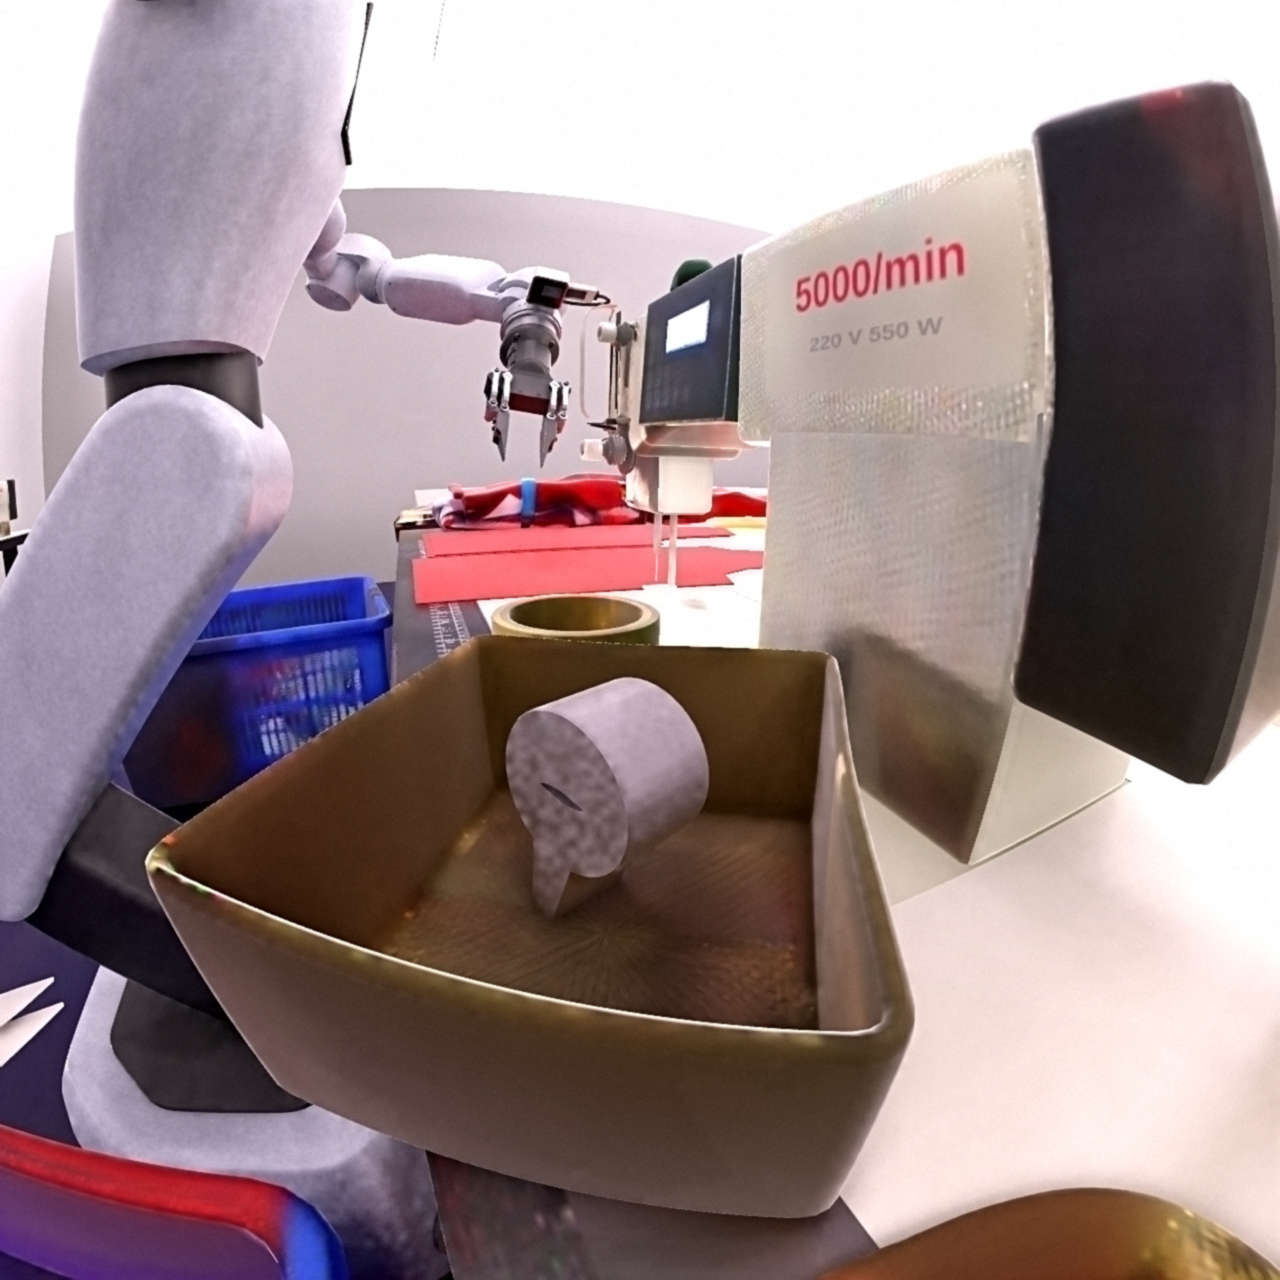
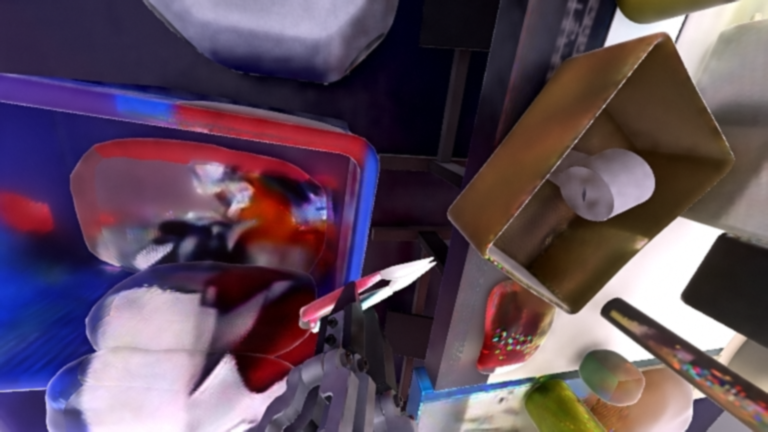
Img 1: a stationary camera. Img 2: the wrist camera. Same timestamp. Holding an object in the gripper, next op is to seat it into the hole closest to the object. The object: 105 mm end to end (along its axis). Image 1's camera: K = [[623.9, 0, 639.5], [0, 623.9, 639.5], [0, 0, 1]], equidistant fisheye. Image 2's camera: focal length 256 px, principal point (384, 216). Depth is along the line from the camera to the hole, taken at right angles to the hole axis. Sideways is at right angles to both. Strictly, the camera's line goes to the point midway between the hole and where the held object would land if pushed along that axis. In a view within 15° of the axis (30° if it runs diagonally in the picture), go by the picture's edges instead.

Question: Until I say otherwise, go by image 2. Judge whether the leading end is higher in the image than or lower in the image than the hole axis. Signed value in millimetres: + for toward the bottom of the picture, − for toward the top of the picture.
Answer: -2.6

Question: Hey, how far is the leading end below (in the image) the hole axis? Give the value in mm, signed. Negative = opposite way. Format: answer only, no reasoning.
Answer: -2.6

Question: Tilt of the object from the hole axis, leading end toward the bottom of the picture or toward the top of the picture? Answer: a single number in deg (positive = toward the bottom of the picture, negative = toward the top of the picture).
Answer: 0

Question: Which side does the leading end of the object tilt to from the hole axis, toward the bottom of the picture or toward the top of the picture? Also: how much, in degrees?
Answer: 0°

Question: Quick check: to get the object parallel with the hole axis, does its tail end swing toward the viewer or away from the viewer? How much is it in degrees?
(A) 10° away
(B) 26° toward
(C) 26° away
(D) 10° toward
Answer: D

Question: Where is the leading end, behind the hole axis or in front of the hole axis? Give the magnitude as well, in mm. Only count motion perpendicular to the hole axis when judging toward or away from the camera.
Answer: 2.5 mm in front

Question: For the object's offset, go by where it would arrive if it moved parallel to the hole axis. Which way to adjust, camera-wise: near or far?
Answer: Far.
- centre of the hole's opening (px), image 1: (561, 796)
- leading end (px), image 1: (58, 991)
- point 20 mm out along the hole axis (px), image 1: (487, 831)
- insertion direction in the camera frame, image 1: [0.66, -0.20, 0.72]
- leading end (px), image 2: (434, 259)
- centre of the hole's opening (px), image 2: (584, 194)
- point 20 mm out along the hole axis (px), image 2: (557, 206)
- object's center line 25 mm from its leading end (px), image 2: (400, 276)
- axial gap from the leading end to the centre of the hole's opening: 109.1 mm
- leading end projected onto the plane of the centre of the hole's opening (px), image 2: (584, 189)
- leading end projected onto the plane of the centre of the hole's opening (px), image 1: (550, 789)
